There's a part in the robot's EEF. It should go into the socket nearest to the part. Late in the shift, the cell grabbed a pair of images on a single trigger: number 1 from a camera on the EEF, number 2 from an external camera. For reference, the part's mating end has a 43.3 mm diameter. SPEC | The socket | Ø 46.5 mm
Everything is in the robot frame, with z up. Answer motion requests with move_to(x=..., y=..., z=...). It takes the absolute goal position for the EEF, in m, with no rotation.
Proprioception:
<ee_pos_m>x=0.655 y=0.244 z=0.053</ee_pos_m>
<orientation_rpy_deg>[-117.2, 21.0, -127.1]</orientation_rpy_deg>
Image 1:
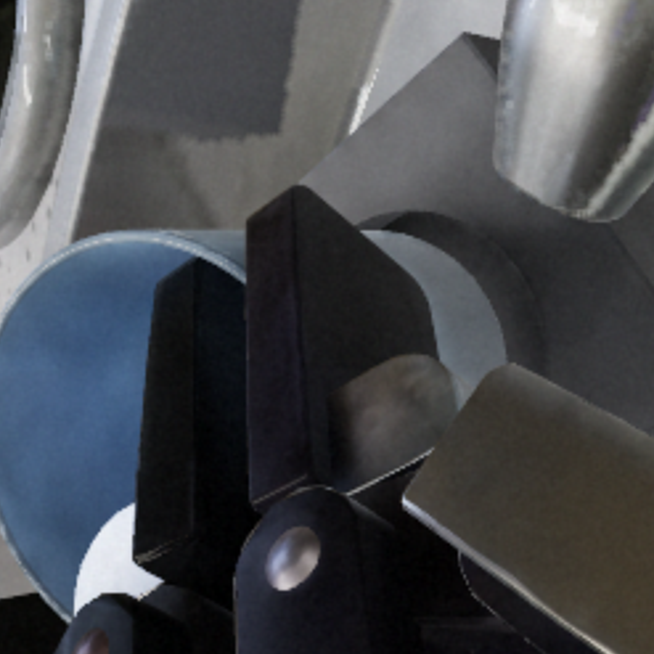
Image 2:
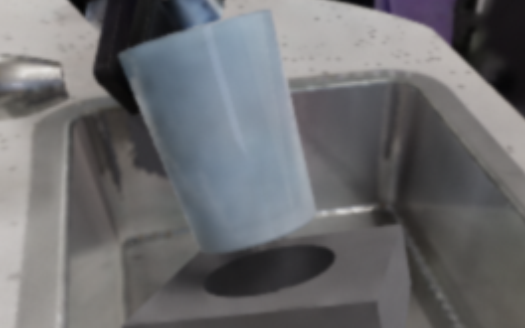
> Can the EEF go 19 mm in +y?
move_to(x=0.655, y=0.263, z=0.053)
